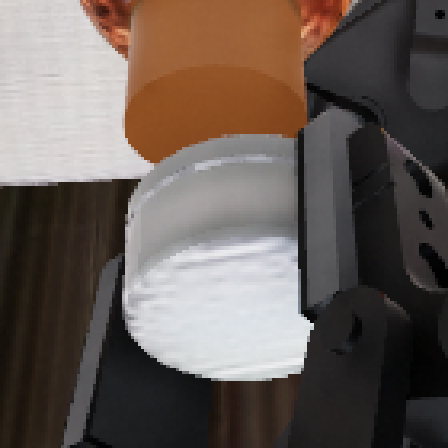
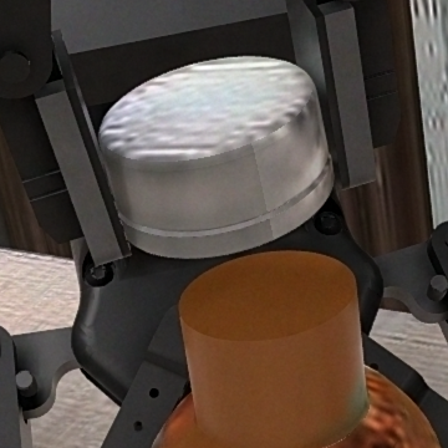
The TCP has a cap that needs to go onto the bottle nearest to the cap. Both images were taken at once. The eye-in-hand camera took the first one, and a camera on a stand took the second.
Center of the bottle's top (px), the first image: (216, 126)
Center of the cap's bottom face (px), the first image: (249, 217)
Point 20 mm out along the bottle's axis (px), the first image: (217, 219)
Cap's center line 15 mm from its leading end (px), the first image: (252, 293)
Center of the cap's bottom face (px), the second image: (226, 195)
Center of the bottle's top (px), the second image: (266, 292)
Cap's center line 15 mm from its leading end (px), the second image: (207, 124)
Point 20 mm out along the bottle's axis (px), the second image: (251, 198)
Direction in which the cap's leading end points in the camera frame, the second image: [0.20, 0.84, 0.50]
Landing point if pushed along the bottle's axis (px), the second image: (242, 289)
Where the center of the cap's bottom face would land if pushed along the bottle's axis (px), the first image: (245, 124)

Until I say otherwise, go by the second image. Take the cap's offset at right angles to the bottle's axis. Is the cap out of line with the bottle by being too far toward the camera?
No

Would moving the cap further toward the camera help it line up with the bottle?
Yes

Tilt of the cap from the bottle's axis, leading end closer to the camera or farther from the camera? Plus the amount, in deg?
Farther, 6°

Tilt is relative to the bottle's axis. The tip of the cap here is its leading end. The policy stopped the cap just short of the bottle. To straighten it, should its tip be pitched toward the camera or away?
Its tip should be pitched toward the camera.

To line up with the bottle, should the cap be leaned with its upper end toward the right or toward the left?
Its upper end should be leaned toward the right.

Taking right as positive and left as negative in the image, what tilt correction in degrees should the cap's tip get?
-4°

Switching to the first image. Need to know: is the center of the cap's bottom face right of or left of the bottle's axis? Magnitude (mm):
Right, 5 mm

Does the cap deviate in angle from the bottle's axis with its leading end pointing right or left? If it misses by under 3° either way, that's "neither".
neither
